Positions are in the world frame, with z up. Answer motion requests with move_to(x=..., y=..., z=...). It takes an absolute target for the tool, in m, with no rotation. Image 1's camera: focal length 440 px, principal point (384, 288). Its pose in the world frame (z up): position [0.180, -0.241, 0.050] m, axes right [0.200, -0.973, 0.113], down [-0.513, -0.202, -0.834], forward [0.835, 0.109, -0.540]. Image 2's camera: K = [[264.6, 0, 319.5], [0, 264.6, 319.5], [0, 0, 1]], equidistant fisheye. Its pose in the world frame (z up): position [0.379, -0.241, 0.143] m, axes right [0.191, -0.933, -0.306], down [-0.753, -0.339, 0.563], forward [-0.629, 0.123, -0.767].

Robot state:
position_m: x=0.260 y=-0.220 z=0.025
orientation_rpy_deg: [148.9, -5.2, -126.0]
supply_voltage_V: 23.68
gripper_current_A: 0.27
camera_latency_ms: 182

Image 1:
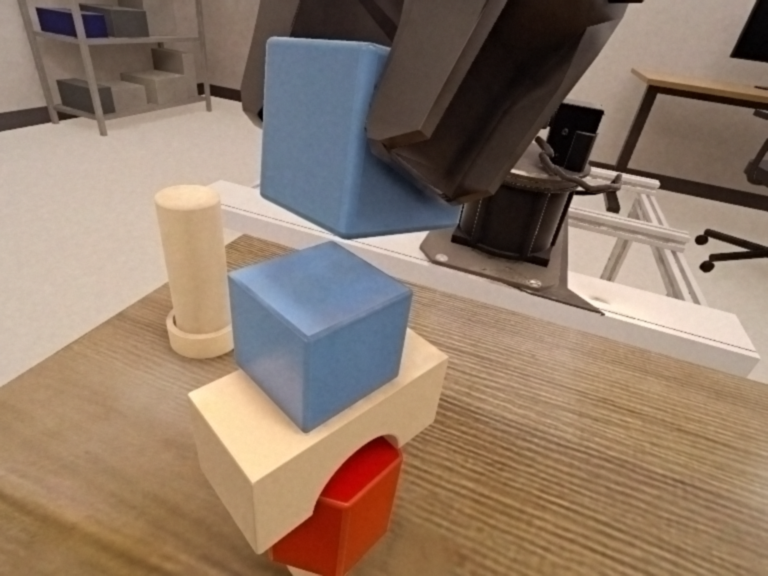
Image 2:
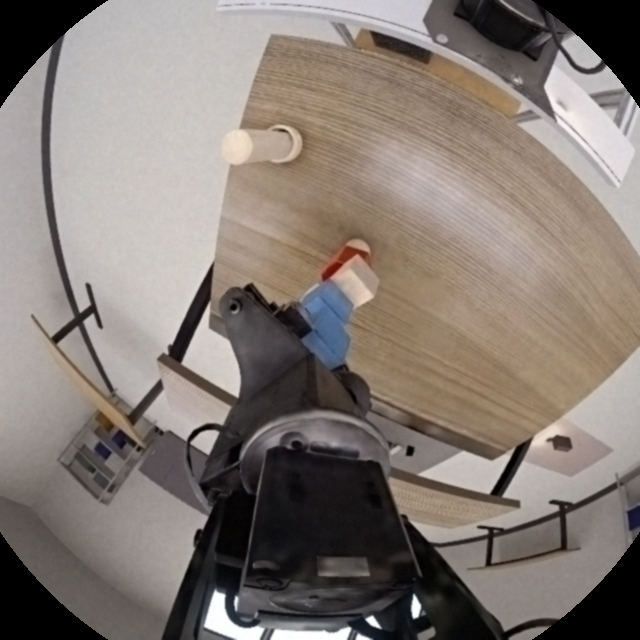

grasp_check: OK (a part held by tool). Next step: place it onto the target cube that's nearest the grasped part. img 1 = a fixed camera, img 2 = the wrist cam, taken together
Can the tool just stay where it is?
move_to(x=0.260, y=-0.220, z=0.025)
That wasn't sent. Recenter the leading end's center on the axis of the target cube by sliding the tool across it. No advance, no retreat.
move_to(x=0.257, y=-0.213, z=0.025)
